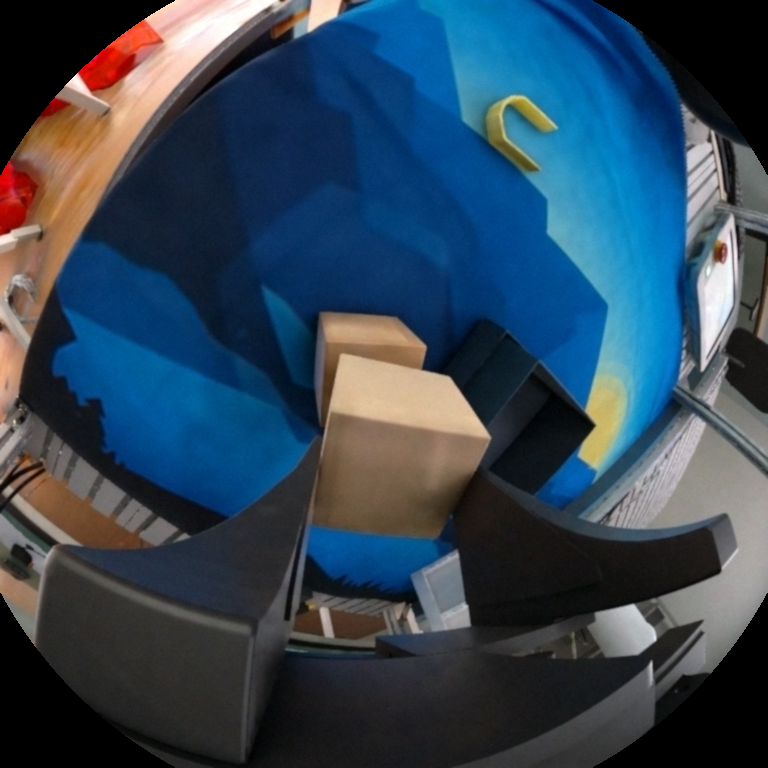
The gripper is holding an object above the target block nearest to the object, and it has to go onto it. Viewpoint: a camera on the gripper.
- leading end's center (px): (383, 414)
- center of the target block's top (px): (371, 388)
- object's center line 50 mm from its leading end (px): (392, 474)
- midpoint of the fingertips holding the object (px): (386, 449)
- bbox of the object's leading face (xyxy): [322, 352, 450, 463]
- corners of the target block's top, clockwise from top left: (326, 340), (427, 346), (408, 425), (319, 428)
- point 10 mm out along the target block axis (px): (375, 396)
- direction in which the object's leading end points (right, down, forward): [-0.08, -0.40, 0.91]
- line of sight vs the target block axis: 33°
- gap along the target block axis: 22.9 mm
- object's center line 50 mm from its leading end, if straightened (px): (413, 480)

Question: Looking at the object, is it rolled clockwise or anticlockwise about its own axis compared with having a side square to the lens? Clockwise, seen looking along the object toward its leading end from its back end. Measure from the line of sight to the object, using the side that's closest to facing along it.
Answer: clockwise

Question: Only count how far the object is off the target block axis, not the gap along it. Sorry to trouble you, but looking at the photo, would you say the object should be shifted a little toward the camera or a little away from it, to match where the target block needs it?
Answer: toward

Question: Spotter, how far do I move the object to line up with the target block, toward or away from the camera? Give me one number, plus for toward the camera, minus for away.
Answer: +3.9 mm

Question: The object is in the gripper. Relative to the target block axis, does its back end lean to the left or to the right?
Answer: left

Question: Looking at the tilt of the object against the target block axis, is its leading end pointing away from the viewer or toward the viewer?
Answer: away

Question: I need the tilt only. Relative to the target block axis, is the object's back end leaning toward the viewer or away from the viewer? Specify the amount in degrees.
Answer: toward, 10°

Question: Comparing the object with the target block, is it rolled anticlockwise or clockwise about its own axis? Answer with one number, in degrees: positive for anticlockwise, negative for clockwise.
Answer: -6
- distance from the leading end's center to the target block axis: 3.9 mm
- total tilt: 12°
